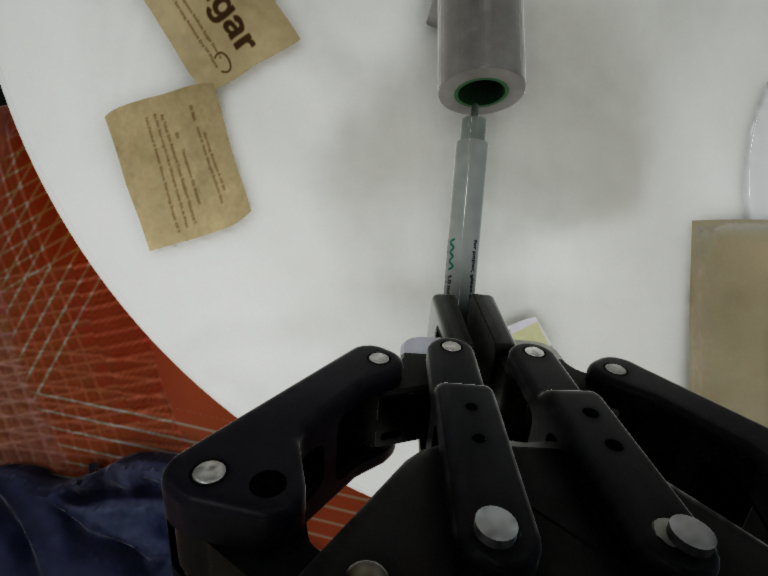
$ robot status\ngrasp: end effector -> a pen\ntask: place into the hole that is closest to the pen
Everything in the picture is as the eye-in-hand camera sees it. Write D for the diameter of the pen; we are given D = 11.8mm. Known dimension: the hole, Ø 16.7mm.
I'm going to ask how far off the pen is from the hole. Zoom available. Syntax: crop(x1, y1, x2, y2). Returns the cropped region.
crop(370, 0, 570, 200)
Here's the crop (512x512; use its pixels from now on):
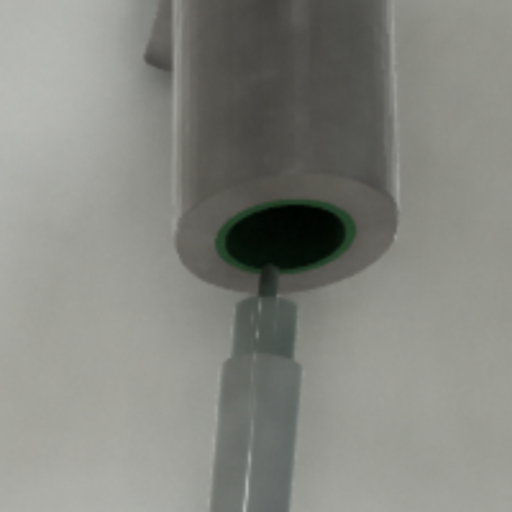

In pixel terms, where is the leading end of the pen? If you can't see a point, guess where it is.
x=270, y=265

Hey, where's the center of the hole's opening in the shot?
x=285, y=239

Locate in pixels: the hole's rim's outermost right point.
x=346, y=233

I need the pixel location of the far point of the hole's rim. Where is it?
x=285, y=269

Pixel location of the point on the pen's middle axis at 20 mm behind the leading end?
x=258, y=401

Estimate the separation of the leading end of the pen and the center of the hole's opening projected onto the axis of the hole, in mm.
2.1

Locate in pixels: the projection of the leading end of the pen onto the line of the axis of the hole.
x=285, y=252

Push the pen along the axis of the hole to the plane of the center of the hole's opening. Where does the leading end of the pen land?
x=270, y=251

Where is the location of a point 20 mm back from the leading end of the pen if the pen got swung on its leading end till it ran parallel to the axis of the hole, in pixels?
x=272, y=397

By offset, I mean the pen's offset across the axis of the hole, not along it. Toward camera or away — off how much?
3.0 mm away from the camera.

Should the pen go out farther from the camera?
No

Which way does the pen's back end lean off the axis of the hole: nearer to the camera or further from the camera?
further

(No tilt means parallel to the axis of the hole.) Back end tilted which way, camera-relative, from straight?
Away from the camera.

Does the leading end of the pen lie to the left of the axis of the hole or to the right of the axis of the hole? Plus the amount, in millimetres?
2.1 mm left

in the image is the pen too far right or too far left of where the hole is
too far left

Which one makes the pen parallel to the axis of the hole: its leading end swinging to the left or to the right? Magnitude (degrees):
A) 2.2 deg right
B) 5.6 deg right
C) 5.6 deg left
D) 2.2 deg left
C
